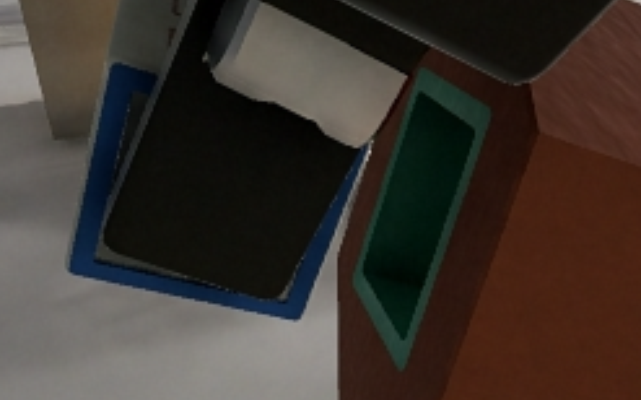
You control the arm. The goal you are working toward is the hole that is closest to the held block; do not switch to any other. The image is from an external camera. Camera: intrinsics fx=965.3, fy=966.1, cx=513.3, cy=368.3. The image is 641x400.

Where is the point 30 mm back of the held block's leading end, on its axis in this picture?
(97, 111)
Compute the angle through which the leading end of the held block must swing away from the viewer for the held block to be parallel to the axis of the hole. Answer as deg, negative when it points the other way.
0
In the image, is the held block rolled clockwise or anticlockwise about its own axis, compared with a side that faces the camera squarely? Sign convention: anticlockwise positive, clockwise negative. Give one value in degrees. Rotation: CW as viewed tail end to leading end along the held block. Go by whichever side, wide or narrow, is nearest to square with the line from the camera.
-29
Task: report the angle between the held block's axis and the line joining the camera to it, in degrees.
78 deg
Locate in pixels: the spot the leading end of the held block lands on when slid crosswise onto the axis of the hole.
(322, 183)
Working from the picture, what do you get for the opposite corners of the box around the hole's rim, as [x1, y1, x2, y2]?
[360, 89, 477, 344]
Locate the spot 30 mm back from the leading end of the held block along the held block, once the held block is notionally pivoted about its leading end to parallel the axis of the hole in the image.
(98, 109)
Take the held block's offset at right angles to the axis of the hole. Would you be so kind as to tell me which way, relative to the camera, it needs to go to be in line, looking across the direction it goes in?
Away from the camera
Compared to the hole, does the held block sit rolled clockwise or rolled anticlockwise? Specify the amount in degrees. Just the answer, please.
Clockwise, 18 deg
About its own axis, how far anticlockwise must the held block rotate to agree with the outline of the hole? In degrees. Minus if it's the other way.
18
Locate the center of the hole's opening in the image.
(411, 209)
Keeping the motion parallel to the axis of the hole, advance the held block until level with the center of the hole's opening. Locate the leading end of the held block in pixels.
(420, 202)
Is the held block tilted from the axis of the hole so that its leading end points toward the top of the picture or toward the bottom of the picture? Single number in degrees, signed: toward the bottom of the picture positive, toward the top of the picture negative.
0
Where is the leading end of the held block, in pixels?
(329, 175)
